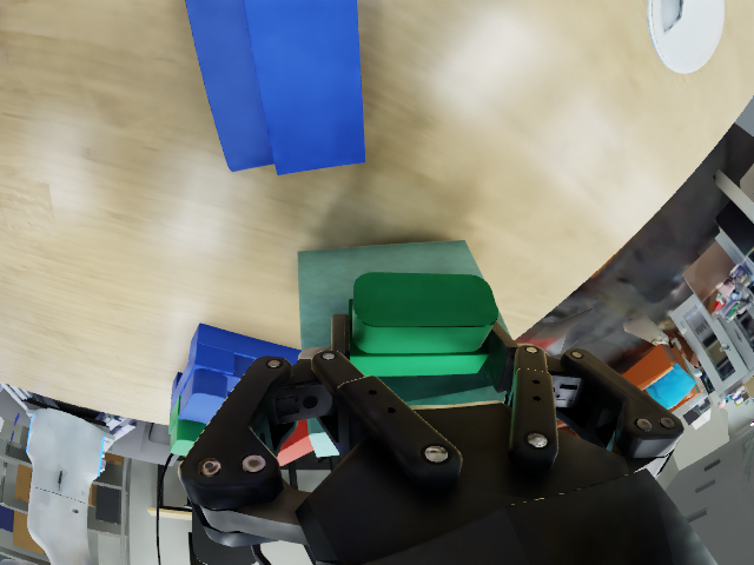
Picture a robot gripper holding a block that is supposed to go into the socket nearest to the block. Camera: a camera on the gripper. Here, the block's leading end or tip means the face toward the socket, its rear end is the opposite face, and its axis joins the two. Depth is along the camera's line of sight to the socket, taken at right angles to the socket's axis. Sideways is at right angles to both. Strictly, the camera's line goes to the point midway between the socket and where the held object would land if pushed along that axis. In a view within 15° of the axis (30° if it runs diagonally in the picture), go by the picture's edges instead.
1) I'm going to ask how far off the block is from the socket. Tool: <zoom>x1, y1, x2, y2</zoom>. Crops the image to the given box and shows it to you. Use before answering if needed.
<zoom>260, 190, 610, 540</zoom>
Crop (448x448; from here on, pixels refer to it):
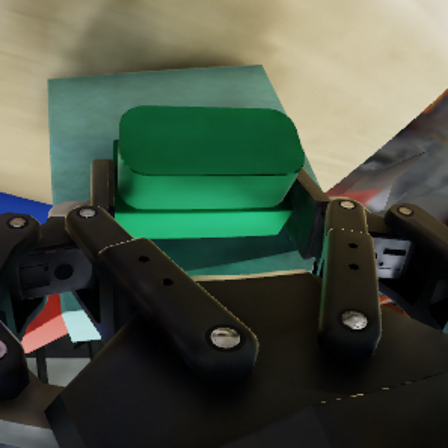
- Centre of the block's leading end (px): (194, 201)
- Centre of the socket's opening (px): (228, 222)
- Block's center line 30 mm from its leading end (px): (208, 156)
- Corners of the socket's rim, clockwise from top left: (136, 195), (289, 175), (317, 245), (152, 276)
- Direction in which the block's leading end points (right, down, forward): [-0.08, 0.65, 0.75]
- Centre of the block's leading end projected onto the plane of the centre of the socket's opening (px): (192, 206)
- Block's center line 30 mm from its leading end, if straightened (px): (207, 155)
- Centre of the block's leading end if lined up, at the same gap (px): (230, 217)
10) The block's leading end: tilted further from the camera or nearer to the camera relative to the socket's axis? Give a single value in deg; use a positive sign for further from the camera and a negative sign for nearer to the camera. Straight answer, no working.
+0.5
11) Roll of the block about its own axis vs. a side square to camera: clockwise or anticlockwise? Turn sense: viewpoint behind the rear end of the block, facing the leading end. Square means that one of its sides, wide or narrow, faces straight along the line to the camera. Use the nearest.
Anticlockwise
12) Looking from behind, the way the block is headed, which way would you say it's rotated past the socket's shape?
Clockwise.
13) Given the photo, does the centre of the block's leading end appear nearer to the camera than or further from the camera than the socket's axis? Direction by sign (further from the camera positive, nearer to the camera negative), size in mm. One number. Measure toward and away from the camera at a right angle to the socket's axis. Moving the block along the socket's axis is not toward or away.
+1
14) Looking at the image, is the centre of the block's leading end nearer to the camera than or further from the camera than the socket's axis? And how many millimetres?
Further, 1 mm
